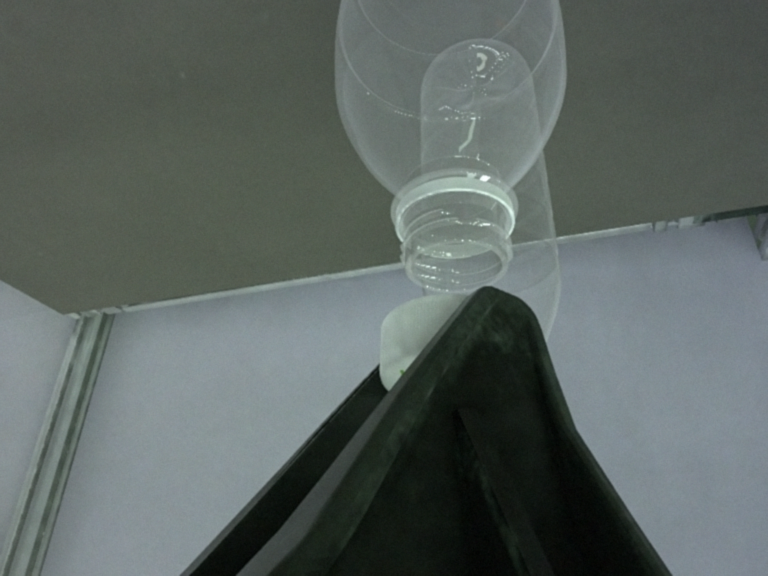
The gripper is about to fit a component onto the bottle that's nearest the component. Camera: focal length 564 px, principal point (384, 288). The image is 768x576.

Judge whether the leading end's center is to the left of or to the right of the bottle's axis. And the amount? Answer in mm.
2 mm left
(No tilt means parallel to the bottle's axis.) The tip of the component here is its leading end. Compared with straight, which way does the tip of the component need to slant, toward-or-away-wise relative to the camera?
Toward the camera
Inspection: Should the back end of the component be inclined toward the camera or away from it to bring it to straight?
The back end should be inclined 7° away from the camera.
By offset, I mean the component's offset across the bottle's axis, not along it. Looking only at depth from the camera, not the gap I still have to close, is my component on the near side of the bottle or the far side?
It's on the near side.
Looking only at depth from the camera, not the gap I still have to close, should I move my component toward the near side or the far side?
Toward the far side.
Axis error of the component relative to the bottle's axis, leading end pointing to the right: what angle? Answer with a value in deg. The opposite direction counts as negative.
1
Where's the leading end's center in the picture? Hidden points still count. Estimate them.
(448, 332)
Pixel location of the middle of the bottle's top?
(456, 268)
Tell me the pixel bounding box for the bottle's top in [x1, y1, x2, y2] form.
[405, 239, 508, 293]
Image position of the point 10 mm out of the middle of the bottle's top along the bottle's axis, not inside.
(457, 305)
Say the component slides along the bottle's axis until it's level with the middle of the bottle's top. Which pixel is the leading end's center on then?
(446, 265)
